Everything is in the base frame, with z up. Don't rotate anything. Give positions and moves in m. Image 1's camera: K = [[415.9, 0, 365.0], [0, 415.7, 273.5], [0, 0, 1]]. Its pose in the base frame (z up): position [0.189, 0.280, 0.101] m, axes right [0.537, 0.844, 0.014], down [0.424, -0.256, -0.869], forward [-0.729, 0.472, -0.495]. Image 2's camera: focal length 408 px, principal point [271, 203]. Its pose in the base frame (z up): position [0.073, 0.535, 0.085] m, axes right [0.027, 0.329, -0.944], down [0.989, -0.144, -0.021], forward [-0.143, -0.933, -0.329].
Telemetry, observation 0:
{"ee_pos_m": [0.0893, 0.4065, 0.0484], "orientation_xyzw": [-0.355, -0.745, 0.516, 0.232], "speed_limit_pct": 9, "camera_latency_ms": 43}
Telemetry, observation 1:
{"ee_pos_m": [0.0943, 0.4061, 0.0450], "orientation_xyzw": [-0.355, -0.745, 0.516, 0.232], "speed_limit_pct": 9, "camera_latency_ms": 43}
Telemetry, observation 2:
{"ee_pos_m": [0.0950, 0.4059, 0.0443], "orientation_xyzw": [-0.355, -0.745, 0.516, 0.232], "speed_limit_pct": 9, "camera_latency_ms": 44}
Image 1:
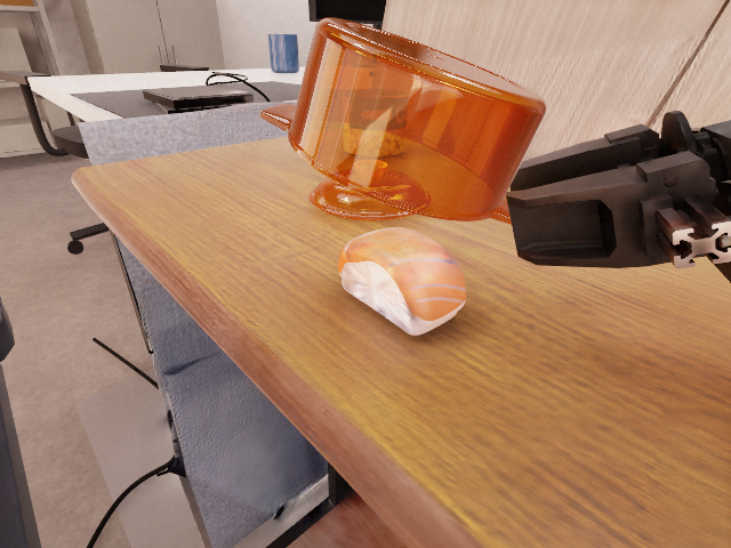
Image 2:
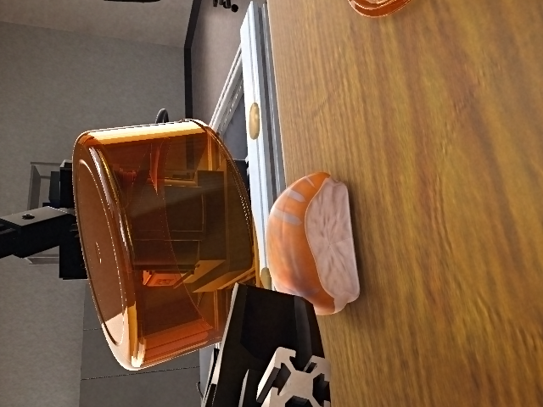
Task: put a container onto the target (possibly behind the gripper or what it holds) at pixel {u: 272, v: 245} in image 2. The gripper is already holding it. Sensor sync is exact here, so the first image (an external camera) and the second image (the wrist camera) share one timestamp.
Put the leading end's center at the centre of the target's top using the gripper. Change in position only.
[0.0061, -0.0006, -0.0290]

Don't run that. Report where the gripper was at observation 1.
[0.0943, 0.4061, 0.0450]
